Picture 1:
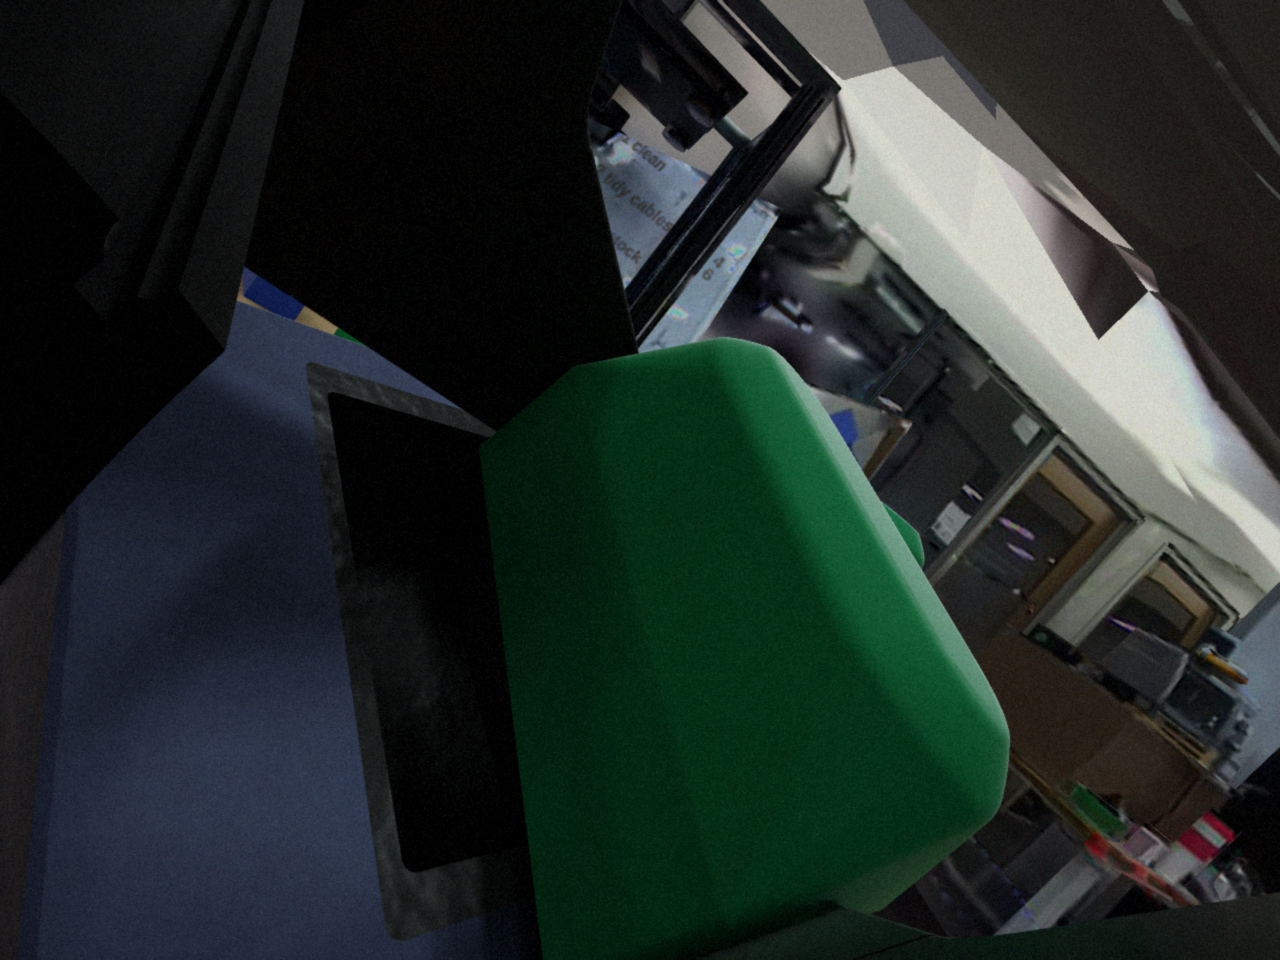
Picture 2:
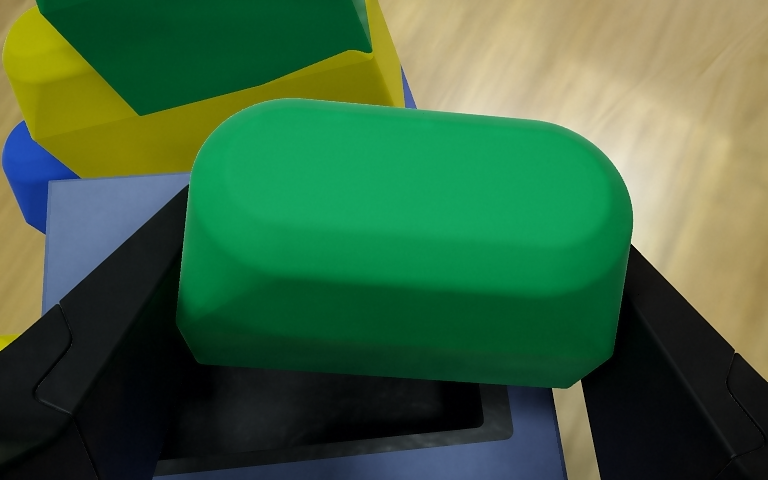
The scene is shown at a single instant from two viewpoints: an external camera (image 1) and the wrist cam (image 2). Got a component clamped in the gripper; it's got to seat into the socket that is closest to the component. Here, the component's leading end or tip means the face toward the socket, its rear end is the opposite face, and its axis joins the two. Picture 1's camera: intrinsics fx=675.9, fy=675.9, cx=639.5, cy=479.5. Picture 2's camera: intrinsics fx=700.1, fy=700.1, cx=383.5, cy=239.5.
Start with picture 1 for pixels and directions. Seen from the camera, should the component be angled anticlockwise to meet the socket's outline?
Yes
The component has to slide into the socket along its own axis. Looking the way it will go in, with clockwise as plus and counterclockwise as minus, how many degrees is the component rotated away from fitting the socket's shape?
+9°
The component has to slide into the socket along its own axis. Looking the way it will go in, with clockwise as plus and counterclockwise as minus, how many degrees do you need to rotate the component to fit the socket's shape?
-9°
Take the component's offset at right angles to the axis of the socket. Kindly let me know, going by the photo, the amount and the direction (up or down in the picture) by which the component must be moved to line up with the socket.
Up, 19 mm
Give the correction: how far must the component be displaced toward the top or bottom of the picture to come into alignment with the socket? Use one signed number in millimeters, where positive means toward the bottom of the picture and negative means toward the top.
-19 mm
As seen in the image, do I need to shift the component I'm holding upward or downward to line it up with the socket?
upward
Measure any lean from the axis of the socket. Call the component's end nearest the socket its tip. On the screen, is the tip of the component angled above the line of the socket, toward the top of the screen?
Yes
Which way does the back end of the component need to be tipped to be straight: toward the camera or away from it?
The back end needs to be tipped toward the camera.
